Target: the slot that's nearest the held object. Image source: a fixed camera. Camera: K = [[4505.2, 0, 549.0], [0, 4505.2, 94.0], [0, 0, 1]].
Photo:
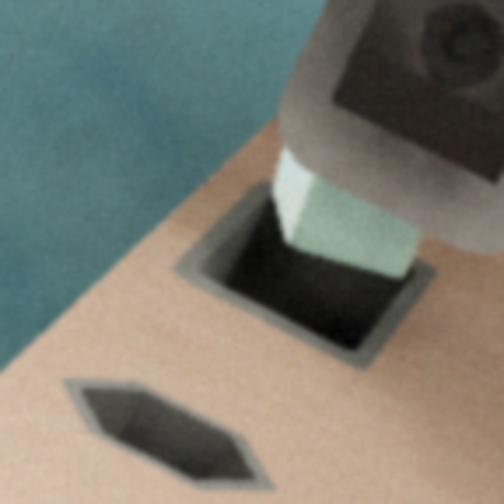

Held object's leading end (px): (336, 232)
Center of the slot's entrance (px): (310, 270)
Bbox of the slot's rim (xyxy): [194, 193, 417, 353]
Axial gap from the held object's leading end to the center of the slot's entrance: 4 mm
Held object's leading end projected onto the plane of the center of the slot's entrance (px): (316, 273)
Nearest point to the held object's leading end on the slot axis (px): (331, 228)

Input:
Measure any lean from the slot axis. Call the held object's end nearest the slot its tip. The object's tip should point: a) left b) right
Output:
a

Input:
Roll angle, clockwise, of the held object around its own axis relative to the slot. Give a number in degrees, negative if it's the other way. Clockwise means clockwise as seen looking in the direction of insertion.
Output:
-13

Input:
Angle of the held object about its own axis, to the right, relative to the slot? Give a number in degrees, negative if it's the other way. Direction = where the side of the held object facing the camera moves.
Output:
13

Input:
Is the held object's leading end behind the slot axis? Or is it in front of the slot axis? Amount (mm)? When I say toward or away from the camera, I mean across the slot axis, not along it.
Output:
0 mm
